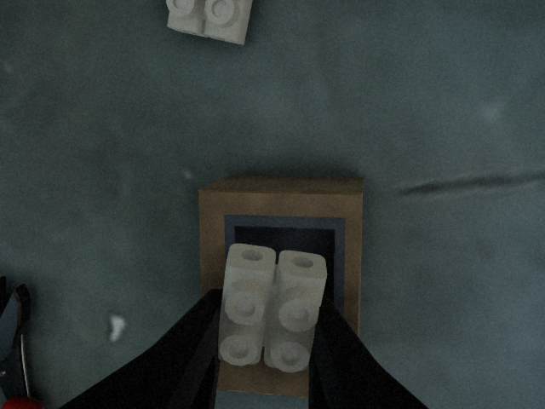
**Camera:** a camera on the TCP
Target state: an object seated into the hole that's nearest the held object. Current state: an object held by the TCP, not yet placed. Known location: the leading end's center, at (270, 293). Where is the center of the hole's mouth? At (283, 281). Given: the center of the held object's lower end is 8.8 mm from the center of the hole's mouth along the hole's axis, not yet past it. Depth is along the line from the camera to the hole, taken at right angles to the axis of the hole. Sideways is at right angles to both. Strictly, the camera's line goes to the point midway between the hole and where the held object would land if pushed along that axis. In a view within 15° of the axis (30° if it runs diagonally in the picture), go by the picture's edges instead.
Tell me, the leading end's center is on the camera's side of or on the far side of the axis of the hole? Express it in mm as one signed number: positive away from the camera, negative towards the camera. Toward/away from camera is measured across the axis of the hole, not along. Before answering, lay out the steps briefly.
Leading end at (270, 293), hole at (283, 281)
Gap along the axis ≈ 8.8 mm
Pushed straight in, it lands at (277, 281)
Its miss has a component of 2.9 px away from the camera
Scale that way ≈ 3.84 px/mm
Offset = 2.9 / 3.84 = 0.8 mm
So: 0.8
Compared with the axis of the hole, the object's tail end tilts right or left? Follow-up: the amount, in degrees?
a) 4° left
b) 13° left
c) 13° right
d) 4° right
c
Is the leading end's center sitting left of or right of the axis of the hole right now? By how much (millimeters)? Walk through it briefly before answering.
Leading end at (270, 293), hole at (283, 281)
Gap along the axis ≈ 8.8 mm
Pushed straight in, it lands at (277, 281)
Its miss has a component of 5.9 px left
Scale that way ≈ 4.09 px/mm
Offset = 5.9 / 4.09 = 1.4 mm
So: Left, 1.4 mm
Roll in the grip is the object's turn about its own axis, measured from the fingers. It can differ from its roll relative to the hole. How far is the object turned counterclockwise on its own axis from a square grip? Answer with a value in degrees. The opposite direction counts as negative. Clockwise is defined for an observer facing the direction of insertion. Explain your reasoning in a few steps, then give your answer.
Across its leading end, its midline runs from (226, 287) to (314, 300)
Square in the fingers, that would run from (226, 290) to (315, 296)
So it's rolled about 5° clockwise
So: -5
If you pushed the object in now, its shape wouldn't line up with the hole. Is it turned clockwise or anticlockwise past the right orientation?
It's turned clockwise past it.
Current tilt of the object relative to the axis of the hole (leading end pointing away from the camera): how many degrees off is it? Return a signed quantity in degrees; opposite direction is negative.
-8
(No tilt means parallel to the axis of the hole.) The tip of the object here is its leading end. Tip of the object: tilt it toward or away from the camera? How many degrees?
Away, 8°
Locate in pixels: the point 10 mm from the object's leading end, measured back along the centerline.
(268, 320)
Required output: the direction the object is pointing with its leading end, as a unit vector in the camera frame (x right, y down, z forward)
[0.03, -0.39, 0.92]
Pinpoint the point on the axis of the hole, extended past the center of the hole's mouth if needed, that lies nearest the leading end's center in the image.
(277, 294)
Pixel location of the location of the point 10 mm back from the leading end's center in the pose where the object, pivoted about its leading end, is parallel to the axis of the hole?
(261, 310)
